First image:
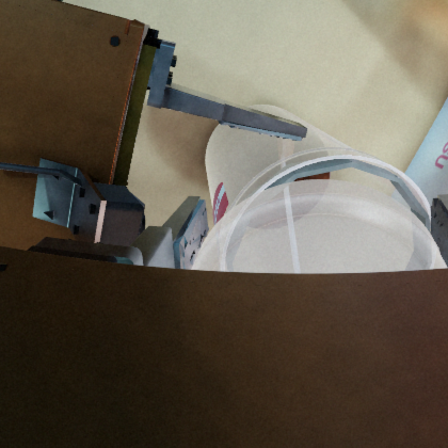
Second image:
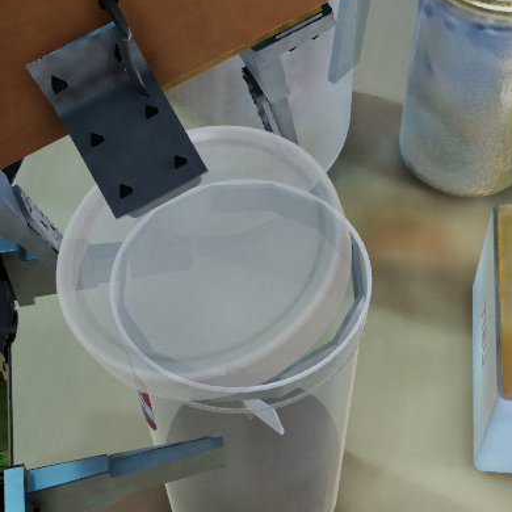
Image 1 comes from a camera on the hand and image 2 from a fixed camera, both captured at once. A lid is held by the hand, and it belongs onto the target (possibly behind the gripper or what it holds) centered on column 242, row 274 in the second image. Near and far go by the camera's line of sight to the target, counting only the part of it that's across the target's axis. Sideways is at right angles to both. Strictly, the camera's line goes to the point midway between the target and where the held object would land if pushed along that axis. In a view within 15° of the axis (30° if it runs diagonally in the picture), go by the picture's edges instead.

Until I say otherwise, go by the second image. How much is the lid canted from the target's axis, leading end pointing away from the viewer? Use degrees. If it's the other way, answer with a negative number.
+5
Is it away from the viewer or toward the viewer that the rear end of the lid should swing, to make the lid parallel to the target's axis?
Away
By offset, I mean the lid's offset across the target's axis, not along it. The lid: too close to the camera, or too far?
Too close
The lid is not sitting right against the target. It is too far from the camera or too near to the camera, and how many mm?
Too near to the camera, by 8 mm.
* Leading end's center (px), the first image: [318, 298]
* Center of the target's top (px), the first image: [336, 265]
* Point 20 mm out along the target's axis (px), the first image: [352, 287]
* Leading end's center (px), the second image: [213, 266]
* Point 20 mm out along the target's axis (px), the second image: [240, 241]
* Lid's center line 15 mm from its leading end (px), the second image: [200, 245]
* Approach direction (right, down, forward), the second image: [-0.10, 0.64, 0.76]
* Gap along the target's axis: 18 mm
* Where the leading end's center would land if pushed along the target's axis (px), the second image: [216, 295]
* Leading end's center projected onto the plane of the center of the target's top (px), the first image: [307, 278]
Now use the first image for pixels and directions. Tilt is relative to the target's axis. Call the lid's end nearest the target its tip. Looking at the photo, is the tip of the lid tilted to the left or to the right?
To the right.
